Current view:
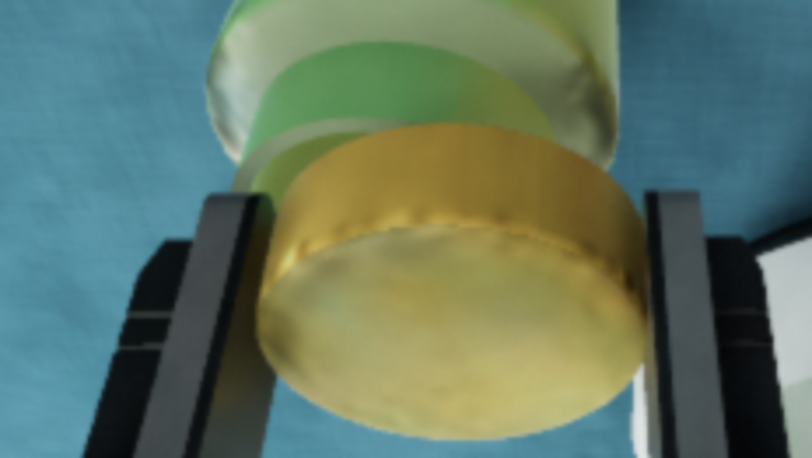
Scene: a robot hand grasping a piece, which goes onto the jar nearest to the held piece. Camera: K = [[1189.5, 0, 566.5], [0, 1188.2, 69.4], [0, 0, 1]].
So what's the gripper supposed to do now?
Swing the piece's rear end 3.4° left, pivoting on its leading end. Move the piece 9 mm left and 2 mm farther from the camera. Then guide it straight on.
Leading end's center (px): (461, 246)
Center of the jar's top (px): (391, 226)
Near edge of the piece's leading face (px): (487, 123)
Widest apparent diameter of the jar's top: 325 px
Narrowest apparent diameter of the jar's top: 194 px
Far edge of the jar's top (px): (379, 314)
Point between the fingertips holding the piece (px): (458, 261)
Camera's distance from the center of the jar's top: 15.8 cm
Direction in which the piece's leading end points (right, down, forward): [0.00, -0.70, 0.71]
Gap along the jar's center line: 3 mm
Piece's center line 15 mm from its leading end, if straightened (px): (446, 348)
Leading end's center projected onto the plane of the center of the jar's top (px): (464, 227)
